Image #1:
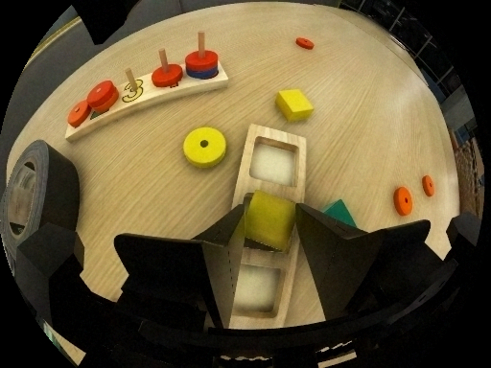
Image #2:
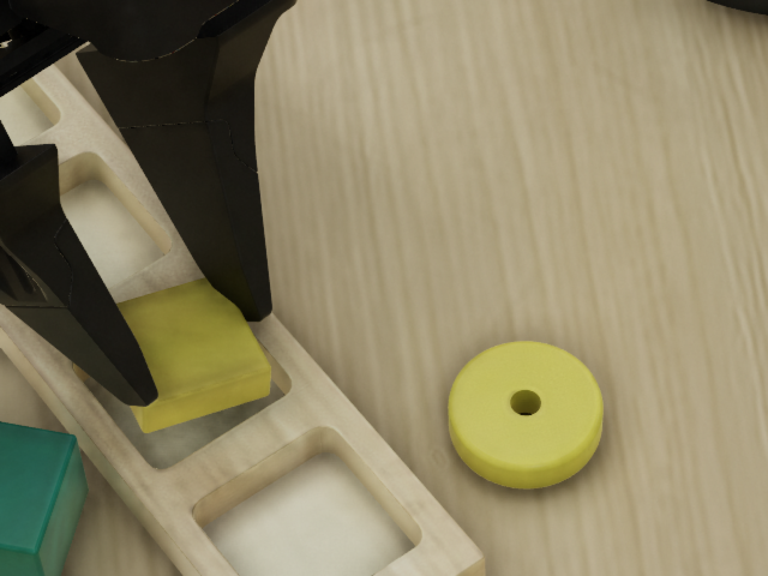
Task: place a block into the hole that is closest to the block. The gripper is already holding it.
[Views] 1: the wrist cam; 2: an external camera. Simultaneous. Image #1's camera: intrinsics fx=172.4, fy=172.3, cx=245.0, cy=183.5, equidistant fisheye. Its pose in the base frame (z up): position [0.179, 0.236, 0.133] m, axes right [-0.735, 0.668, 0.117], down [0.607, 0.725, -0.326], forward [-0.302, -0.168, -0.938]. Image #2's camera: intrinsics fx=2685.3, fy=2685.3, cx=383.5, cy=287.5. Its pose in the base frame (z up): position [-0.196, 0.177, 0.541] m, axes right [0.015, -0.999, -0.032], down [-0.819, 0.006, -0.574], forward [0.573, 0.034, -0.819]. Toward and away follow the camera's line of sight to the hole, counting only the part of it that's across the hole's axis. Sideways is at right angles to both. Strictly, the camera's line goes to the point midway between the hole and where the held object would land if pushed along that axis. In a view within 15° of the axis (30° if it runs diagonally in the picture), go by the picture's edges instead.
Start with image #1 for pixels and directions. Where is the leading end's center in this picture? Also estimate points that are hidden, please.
(268, 221)
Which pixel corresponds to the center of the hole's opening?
(267, 223)
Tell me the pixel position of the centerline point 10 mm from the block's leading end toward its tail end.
(270, 219)
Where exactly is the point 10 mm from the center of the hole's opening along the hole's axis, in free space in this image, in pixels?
(271, 221)
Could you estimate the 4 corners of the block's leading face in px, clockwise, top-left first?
(255, 192), (296, 208), (281, 250), (238, 234)
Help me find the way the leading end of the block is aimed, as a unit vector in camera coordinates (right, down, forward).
[0.03, 0.33, 0.94]
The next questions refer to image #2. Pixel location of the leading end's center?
(182, 367)
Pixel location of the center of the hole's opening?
(181, 373)
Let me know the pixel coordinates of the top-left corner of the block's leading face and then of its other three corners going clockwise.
(94, 337), (219, 300), (271, 396), (143, 436)
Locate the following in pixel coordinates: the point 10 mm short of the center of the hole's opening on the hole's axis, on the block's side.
(177, 350)
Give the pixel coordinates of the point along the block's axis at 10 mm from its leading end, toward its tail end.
(183, 339)
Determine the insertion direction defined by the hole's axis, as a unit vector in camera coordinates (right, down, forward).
[0.03, 0.57, 0.82]
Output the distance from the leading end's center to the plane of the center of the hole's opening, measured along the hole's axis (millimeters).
3.6 mm
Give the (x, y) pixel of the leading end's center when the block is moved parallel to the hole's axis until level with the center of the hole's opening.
(183, 375)
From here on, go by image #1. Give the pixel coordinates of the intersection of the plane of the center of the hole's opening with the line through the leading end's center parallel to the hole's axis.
(267, 222)
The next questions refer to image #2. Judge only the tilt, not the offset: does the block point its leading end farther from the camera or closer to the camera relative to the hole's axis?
Closer
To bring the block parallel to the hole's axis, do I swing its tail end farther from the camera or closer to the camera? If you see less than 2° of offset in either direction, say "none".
Closer
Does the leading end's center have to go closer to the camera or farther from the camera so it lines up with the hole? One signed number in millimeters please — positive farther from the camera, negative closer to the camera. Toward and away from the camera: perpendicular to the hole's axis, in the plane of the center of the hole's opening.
0.6
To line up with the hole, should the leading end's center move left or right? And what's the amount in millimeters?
Left, 0.4 mm
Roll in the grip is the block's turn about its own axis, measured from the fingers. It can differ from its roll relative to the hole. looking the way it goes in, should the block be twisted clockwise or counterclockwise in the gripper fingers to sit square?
counterclockwise
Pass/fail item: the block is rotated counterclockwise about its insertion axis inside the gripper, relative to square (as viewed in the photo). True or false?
False
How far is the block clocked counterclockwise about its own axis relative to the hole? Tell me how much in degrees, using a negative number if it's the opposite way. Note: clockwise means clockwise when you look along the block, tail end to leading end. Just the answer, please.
-12
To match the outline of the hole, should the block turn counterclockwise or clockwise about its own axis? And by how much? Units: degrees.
Counterclockwise, 12°
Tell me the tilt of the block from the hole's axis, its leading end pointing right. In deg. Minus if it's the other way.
-7
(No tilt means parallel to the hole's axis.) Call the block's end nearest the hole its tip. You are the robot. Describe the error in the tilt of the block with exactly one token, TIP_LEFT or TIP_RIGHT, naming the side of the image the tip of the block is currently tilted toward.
TIP_LEFT
